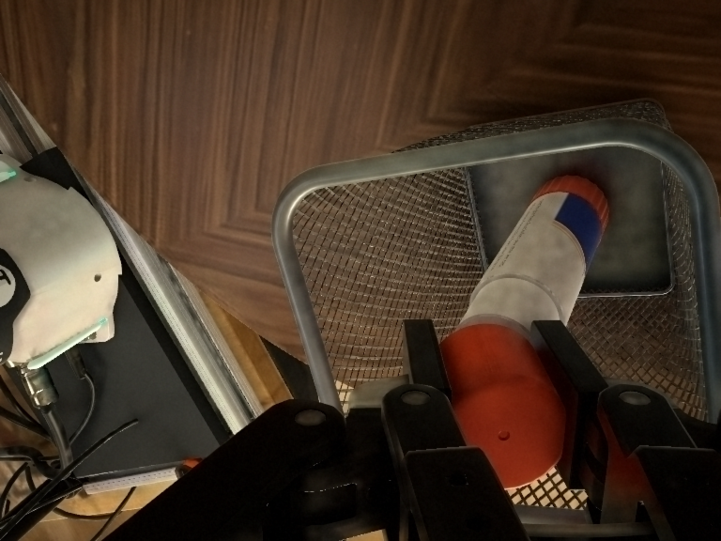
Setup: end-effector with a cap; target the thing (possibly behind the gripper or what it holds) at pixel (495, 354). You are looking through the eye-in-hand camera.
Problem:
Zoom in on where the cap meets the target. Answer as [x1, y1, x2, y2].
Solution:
[370, 220, 580, 430]
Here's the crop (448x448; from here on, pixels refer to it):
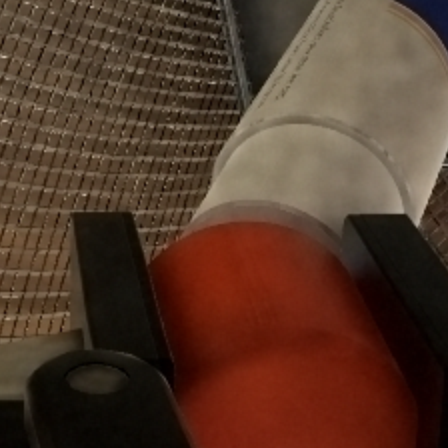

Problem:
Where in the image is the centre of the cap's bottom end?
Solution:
(241, 332)

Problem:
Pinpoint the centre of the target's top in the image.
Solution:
(267, 287)

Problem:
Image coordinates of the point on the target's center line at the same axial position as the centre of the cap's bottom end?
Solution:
(241, 337)

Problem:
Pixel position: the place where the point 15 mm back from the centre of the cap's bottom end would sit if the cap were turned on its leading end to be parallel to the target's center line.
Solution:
(199, 413)

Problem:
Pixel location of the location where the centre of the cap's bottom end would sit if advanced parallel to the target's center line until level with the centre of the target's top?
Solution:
(267, 282)

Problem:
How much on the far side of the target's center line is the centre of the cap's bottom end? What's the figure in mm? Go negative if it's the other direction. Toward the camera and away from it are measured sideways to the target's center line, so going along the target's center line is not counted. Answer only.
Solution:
-0.6

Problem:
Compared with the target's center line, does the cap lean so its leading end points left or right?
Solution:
Left

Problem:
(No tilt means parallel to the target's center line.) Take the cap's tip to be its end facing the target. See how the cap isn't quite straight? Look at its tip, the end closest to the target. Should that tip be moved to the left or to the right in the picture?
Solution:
Right

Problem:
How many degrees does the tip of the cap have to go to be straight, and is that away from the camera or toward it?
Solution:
17°, toward the camera

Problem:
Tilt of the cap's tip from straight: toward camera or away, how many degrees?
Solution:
Away, 17°
